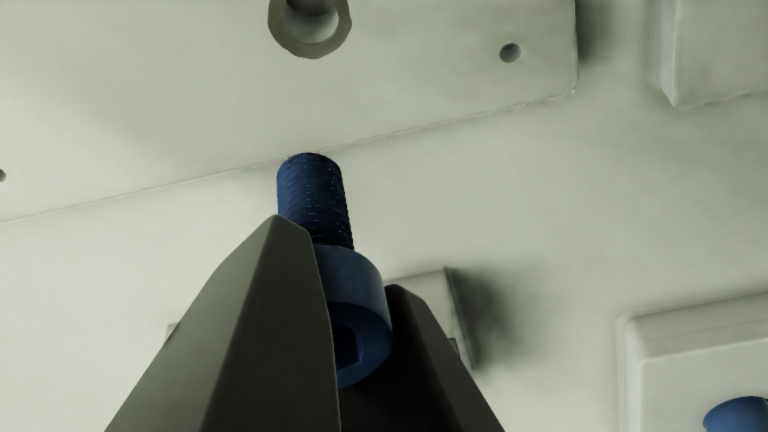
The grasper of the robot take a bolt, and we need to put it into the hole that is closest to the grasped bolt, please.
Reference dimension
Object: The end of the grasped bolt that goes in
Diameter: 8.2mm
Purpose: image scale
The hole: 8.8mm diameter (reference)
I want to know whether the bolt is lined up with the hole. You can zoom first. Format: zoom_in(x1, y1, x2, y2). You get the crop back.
zoom_in(110, 0, 540, 430)
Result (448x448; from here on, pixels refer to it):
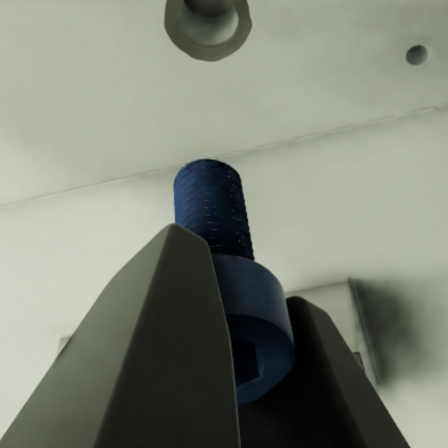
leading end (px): (207, 184)
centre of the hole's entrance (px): (207, 20)
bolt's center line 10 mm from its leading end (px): (213, 237)
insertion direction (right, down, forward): [-0.05, -0.66, 0.75]
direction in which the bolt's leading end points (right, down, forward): [-0.14, -0.62, 0.77]
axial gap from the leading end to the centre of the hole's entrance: 29.7 mm
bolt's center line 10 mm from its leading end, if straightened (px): (204, 241)
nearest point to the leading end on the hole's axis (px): (199, 139)
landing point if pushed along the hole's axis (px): (213, 61)

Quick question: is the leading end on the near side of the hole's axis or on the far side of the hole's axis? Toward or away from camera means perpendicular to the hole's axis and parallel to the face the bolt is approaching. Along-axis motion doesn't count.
far side

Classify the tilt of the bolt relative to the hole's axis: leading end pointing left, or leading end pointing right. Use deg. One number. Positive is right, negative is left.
-5

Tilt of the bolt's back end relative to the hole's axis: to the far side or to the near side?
near side

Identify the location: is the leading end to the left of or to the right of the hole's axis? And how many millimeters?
1.3 mm right

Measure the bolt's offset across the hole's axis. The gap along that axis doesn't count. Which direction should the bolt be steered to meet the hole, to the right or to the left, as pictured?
It should be steered to the left.
